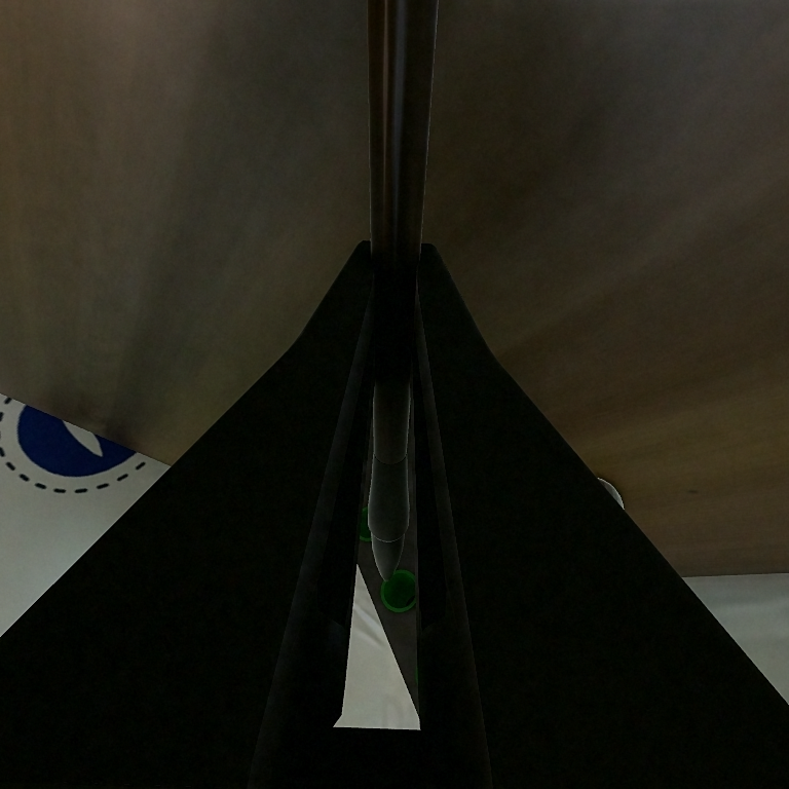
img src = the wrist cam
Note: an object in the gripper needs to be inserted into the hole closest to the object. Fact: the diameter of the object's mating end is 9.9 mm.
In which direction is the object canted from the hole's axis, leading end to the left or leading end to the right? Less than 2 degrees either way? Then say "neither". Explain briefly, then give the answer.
Leading end at (386, 579)
50 mm back along its center line: (388, 502)
If it were straight, that would be at (333, 527)
The difference has a component of 51.5 px to the right
At about 3.55 px/mm, that's 51.5 / 3.55 = 14.5 mm
Its rear end leans asin(14.5 / 50) = 17° that way, so its leading end points to the left
So: Left
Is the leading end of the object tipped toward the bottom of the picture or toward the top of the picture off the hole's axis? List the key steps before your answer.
Leading end at (386, 579)
50 mm back along its center line: (388, 502)
If it were straight, that would be at (333, 527)
The difference has a component of 22.5 px toward the top of the picture
At about 3.55 px/mm, that's 22.5 / 3.55 = 6.3 mm
Its rear end leans asin(6.3 / 50) = 7° that way, so its leading end points toward the bottom of the picture
So: Down
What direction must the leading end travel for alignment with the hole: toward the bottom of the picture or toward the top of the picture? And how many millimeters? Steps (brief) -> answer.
Leading end at (386, 579), hole at (399, 590)
Gap along the axis ≈ 16.0 mm
Pushed straight in, it lands at (398, 591)
Its miss has a component of 1.1 px toward the bottom of the picture
Scale that way ≈ 2.81 px/mm
Offset = 1.1 / 2.81 = 0.4 mm
So: Up, 0.4 mm
